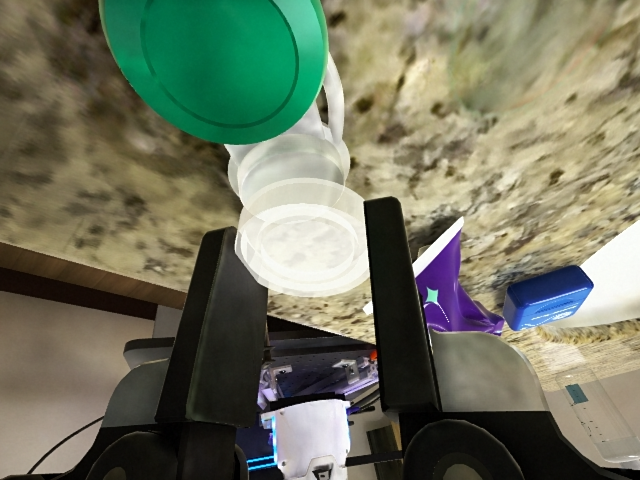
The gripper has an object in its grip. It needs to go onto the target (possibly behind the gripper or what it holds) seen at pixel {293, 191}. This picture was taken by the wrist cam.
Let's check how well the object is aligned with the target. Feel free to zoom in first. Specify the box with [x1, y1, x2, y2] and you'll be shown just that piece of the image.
[170, 50, 430, 310]
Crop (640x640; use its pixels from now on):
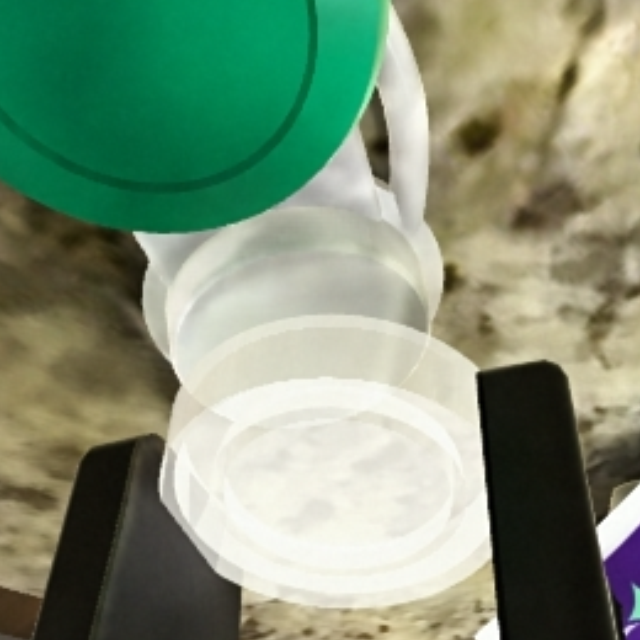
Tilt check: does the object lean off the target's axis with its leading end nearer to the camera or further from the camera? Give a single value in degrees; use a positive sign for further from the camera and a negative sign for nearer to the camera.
6
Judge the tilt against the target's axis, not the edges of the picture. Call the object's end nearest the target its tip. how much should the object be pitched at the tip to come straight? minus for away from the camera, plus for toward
+6°
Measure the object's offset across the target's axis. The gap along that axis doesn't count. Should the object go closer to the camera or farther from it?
Closer
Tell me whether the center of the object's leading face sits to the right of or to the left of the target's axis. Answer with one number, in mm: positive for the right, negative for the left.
1.8
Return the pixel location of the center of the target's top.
[304, 348]
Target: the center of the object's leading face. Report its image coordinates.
[341, 451]
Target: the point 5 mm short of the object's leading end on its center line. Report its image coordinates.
[339, 491]
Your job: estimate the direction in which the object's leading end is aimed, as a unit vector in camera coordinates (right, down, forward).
[0.02, -0.73, 0.68]
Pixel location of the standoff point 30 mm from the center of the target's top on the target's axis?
[349, 610]
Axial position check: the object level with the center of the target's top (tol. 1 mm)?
no
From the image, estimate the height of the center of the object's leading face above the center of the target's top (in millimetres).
12.4
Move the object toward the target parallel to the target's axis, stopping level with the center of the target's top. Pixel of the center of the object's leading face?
[324, 361]
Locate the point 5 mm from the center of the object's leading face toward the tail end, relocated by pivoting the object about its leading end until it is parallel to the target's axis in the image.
[349, 494]
